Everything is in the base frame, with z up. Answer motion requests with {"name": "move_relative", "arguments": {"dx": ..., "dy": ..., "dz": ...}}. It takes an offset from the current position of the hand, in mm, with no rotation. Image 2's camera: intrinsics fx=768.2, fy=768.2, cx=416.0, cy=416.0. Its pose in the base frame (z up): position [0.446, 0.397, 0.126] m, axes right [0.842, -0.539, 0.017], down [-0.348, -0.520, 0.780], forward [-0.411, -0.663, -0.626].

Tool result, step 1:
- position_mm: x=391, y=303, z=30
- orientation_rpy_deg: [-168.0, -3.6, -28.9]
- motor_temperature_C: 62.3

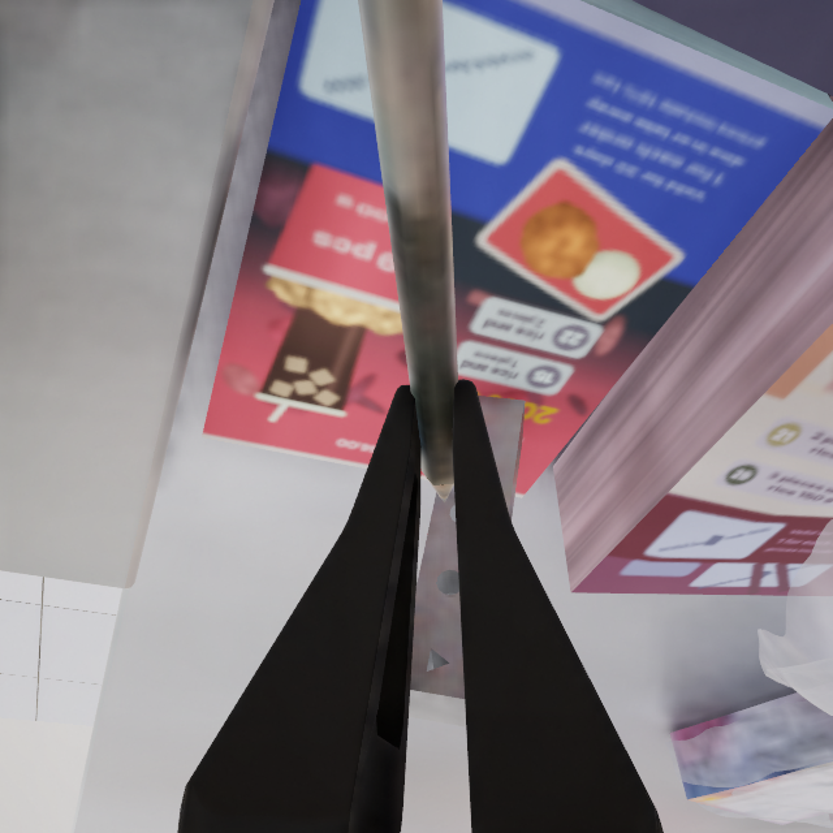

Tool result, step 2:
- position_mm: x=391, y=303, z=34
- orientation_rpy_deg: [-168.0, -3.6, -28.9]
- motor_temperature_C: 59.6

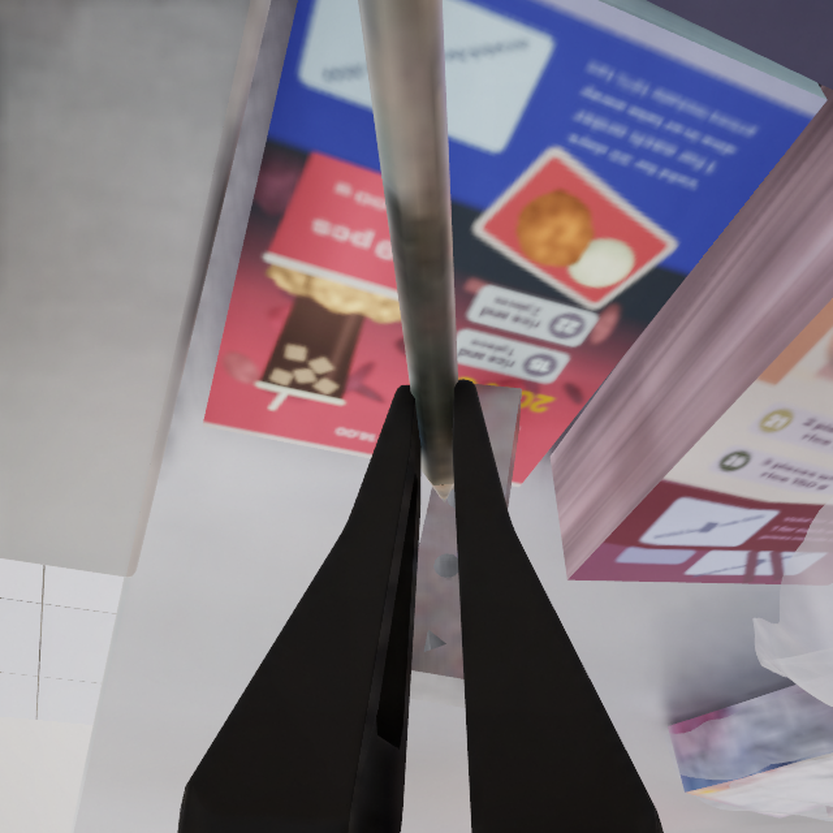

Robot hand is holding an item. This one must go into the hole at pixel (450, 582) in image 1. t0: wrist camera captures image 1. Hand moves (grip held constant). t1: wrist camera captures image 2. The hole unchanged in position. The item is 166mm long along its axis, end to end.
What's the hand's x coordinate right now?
391 mm

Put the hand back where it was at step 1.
{"name": "move_relative", "arguments": {"dx": 0, "dy": 0, "dz": -4}}

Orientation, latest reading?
[-168.0, -3.6, -28.9]
